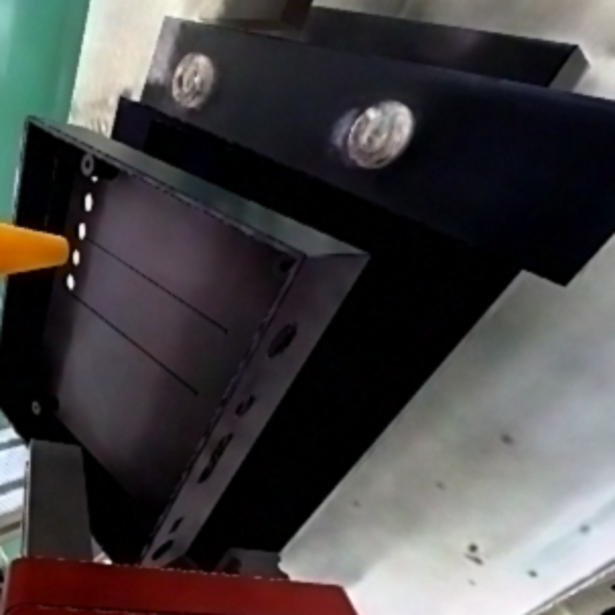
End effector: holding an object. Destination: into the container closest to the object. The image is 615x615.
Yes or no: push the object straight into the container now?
No. Move the object 1.2 mm toward the top of the picture and 6.6 mm toward the viewer. Then push it straight in.
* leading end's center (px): (135, 347)
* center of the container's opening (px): (197, 334)
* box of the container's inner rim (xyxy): [79, 118, 459, 535]
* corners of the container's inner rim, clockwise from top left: (152, 118), (459, 238), (240, 535), (79, 378)
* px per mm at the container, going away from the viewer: 2.2
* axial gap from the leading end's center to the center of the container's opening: 25.8 mm
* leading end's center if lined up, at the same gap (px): (148, 341)
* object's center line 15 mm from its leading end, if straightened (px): (102, 352)
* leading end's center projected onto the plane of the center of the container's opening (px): (184, 340)
